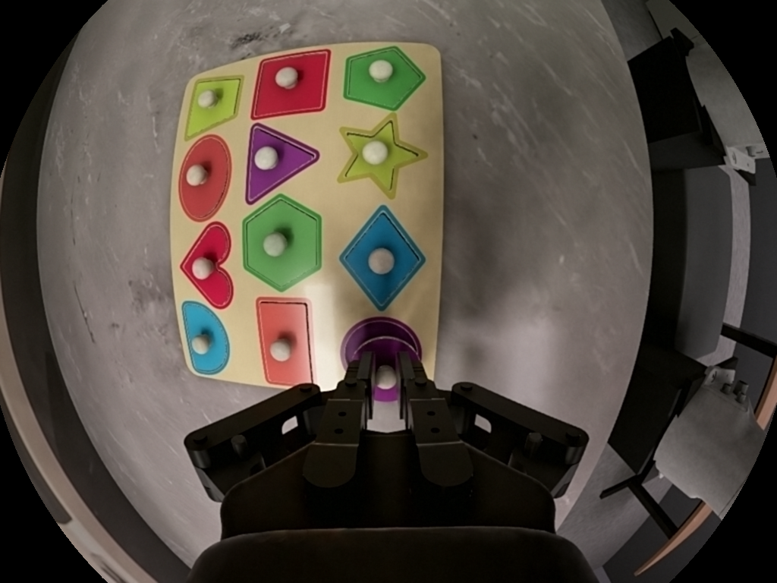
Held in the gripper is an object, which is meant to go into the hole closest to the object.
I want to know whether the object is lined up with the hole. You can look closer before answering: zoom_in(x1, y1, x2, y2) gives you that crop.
zoom_in(290, 300, 440, 450)
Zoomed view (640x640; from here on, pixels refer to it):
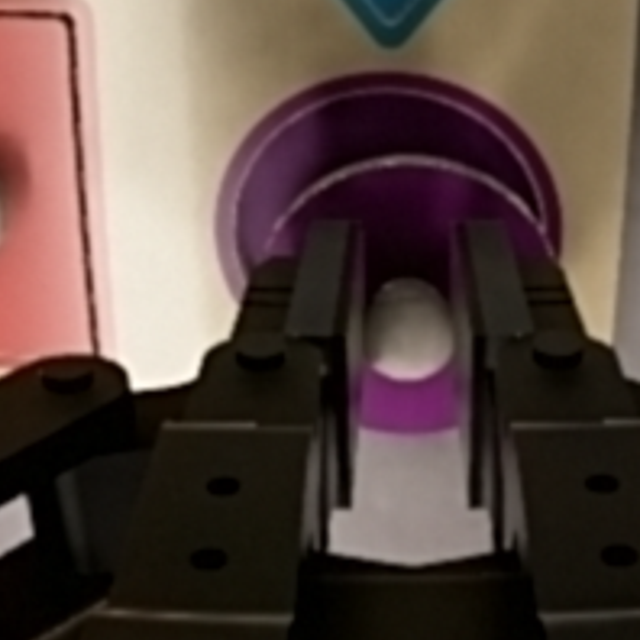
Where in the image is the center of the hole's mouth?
x=387, y=238
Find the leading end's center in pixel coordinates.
x=408, y=296
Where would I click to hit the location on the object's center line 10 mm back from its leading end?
x=407, y=328
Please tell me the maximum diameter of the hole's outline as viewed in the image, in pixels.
306 px
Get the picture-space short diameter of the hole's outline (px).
274 px
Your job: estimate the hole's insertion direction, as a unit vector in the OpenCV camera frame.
[0.00, -0.20, 0.98]
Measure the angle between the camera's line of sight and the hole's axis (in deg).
25 degrees
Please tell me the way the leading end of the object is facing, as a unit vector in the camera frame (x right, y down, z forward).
[0.00, -0.16, 0.99]
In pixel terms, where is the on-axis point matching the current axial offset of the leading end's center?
x=387, y=245
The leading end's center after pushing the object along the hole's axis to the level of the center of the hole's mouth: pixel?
x=408, y=289
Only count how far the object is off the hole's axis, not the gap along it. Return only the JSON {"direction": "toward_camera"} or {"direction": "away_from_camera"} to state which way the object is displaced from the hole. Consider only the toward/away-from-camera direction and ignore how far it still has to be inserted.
{"direction": "away_from_camera"}
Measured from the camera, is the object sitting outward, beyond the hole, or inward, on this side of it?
Outward
